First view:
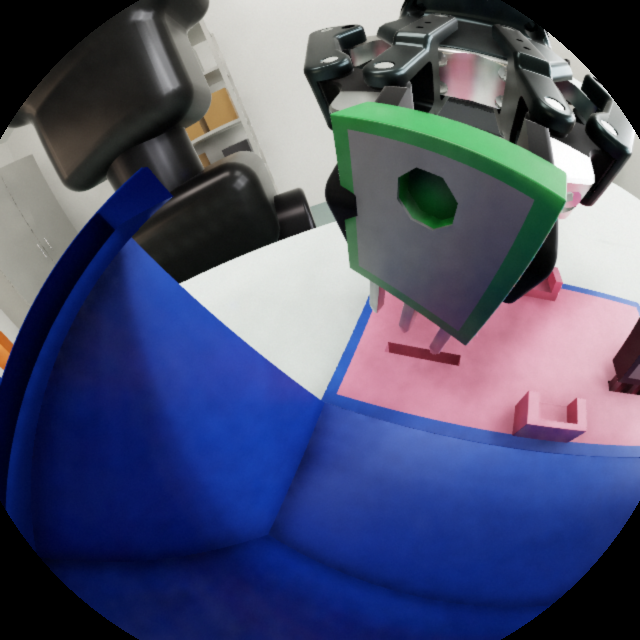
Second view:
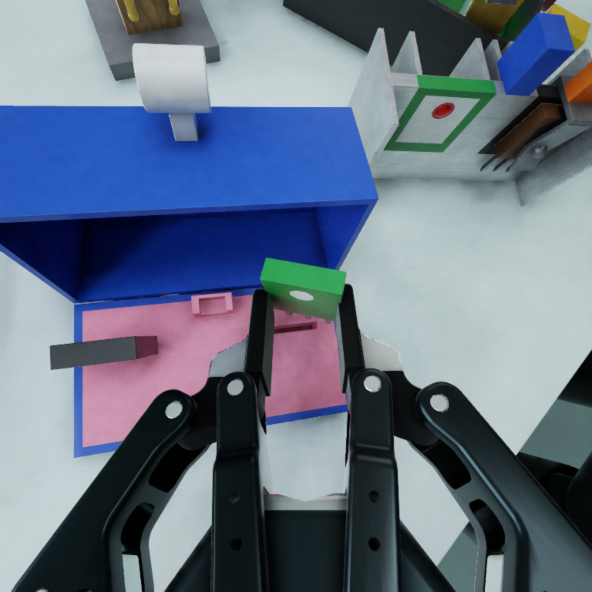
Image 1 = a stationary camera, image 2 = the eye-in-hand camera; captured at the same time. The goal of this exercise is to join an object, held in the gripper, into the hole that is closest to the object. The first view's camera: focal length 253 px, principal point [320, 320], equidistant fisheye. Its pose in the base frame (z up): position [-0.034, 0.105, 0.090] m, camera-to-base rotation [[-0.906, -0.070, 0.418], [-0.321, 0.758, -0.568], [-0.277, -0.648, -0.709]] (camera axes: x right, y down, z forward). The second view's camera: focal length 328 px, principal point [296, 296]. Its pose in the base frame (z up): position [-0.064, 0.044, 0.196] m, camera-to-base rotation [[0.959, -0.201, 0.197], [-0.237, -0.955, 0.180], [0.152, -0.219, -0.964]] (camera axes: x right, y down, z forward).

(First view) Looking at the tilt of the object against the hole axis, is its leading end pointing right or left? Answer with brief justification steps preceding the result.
Leading end at [404, 331]
30 mm back along its center line: [424, 258]
If it were straight, that would be at [396, 236]
The difference has a component of 26.8 px right
At about 5.23 px/mm, that's 26.8 / 5.23 = 5.1 mm
Its back end leans asin(5.1 / 30) = 10° that way, so its leading end points left
Final answer: Left

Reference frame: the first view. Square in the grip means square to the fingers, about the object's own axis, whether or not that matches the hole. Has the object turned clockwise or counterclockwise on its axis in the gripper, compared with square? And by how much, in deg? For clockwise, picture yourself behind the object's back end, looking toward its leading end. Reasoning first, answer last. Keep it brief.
Across its leading end, its midline runs from [373, 309] to [435, 353]
Square in the fingers, that would run from [368, 316] to [439, 345]
So it's rolled about 15° clockwise
Final answer: 15° clockwise

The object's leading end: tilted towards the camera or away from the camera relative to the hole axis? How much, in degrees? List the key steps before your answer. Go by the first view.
If it were straight, the object would be seen about 38° from end-on
It's seen about 27° from end-on
Its back end leans 38 - 27 = 11° towards the camera, so its leading end points away from the camera
Final answer: 11° away

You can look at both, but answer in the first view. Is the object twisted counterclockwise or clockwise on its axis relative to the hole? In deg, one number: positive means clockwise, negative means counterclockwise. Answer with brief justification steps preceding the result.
Across its leading end, its midline runs from [373, 309] to [435, 353]
Matched to the hole, that would run from [367, 320] to [440, 341]
So it's rolled about 21° clockwise
Final answer: +21

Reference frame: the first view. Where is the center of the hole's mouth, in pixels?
[422, 353]

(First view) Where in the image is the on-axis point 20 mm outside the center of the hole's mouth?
[425, 311]

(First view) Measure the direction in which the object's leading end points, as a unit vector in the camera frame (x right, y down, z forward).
[0.16, 0.47, 0.87]

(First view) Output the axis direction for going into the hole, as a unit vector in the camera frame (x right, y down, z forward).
[0.28, 0.65, 0.71]

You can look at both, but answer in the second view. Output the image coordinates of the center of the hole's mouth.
[295, 327]

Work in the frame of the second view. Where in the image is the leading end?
[309, 318]

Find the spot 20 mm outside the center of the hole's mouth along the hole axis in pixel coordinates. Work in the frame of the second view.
[301, 322]

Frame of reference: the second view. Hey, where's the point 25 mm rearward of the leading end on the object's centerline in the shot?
[306, 302]

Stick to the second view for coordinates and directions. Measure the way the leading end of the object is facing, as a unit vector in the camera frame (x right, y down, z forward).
[0.08, 0.35, 0.93]

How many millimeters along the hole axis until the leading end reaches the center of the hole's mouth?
13.1 mm

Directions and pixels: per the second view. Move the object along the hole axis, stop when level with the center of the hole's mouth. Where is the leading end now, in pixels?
[304, 322]

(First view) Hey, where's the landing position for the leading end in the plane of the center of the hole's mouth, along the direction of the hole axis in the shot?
[404, 356]

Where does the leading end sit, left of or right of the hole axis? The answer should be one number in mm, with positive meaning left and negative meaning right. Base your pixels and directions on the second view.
-5.1

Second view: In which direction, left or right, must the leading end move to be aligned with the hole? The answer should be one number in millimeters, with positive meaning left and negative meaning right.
+5.1
